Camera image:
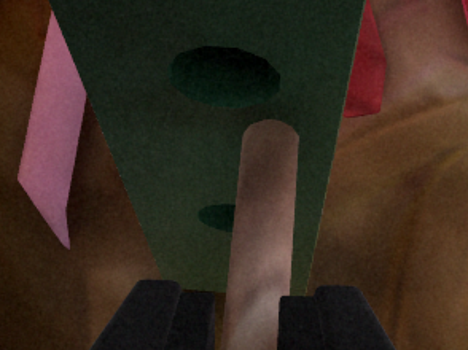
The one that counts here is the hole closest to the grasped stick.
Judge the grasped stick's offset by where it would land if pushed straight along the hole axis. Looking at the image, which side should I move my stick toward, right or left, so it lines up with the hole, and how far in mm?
Left, 6.2 mm
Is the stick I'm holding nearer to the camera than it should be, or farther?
It's farther than it should be.
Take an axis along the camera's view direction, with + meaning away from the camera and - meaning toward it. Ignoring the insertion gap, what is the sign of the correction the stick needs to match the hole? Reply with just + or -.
-
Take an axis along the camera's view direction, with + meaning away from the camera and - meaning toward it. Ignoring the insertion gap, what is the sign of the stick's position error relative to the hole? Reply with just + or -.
+
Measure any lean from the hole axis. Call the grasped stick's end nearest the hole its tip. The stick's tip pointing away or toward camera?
away
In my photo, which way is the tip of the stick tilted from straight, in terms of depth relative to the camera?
Away from the camera
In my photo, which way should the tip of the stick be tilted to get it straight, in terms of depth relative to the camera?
Toward the camera
